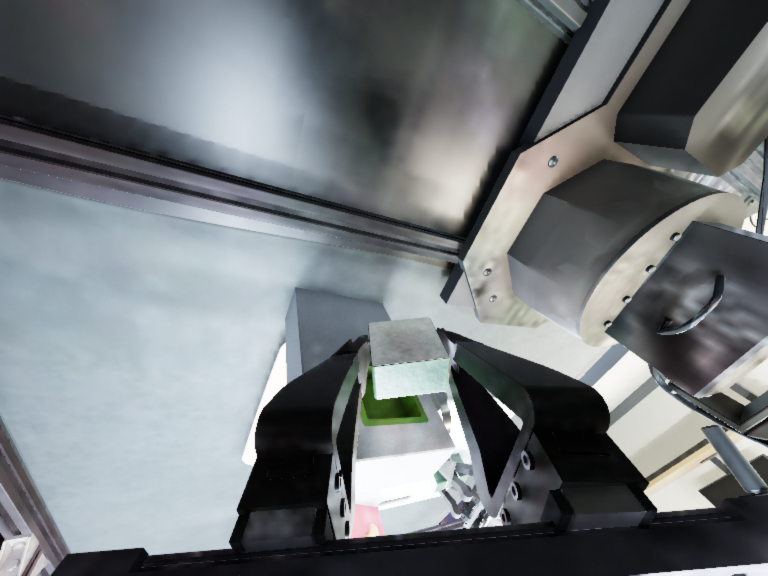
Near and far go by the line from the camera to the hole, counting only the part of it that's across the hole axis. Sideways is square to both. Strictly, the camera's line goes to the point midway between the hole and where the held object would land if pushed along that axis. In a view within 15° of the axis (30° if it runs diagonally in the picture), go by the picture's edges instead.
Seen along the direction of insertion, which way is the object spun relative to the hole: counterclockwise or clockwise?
It's spun clockwise.
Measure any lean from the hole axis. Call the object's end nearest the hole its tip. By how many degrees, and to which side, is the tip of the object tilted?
25° to the right
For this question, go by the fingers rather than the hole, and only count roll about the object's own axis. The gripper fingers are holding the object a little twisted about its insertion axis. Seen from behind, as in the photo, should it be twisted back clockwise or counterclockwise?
Clockwise
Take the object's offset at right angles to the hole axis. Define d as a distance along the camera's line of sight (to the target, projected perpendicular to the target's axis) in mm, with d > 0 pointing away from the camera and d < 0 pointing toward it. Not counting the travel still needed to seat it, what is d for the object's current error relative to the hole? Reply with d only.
-11.1
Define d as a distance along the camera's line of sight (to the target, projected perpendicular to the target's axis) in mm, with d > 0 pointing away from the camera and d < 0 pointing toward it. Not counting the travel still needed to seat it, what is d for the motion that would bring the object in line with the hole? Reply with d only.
11.1
